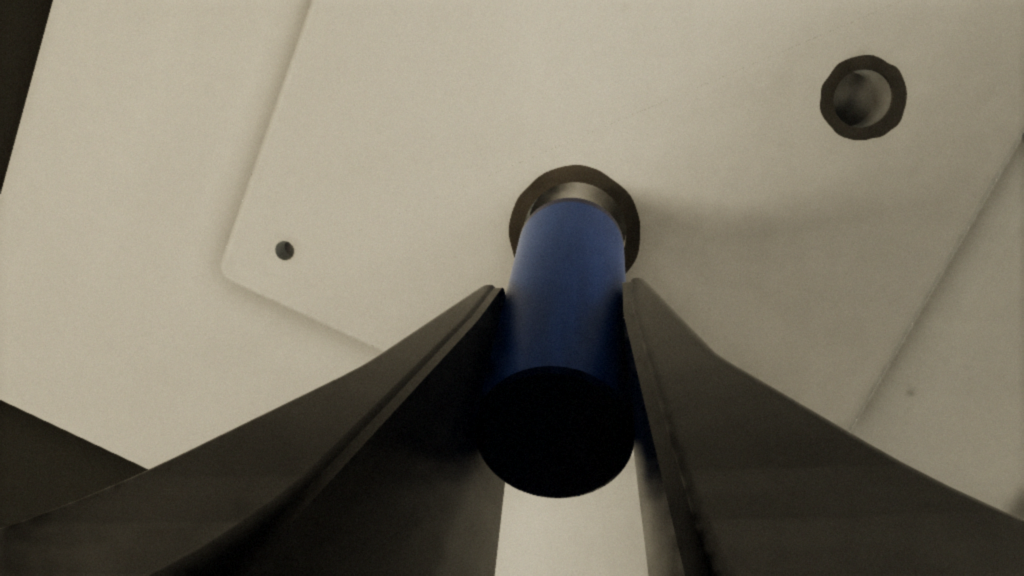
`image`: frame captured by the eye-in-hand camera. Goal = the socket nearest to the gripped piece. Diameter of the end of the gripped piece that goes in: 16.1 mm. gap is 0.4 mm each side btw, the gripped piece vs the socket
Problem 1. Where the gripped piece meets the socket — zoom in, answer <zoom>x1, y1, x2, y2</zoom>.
<zoom>270, 130, 710, 570</zoom>
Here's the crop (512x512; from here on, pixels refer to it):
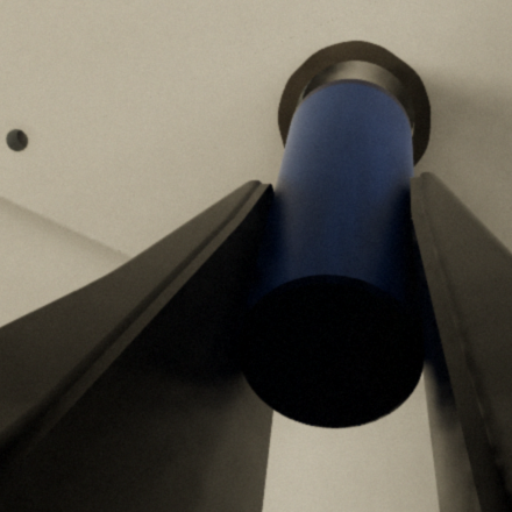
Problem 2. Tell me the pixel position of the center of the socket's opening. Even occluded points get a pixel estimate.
(354, 120)
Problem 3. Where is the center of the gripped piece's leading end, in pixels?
(350, 134)
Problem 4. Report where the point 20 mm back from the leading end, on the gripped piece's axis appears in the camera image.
(343, 201)
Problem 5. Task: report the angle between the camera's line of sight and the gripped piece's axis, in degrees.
23
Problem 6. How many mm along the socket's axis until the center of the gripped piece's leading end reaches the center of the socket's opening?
Hard to tell from nearly end-on: probably 3 to 17 mm. A look from the side would help.
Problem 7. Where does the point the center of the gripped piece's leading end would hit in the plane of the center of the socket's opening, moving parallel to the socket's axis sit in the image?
(354, 124)
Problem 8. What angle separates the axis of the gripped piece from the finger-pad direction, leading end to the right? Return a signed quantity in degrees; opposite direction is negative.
0
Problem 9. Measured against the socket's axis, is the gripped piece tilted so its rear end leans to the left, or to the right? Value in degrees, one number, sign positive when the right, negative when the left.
1
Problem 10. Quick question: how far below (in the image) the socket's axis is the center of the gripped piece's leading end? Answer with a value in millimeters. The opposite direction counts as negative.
0.5
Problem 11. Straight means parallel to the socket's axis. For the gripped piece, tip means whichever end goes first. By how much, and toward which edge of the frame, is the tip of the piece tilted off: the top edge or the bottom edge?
14° toward the top edge
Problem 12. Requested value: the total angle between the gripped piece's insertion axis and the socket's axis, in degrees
14
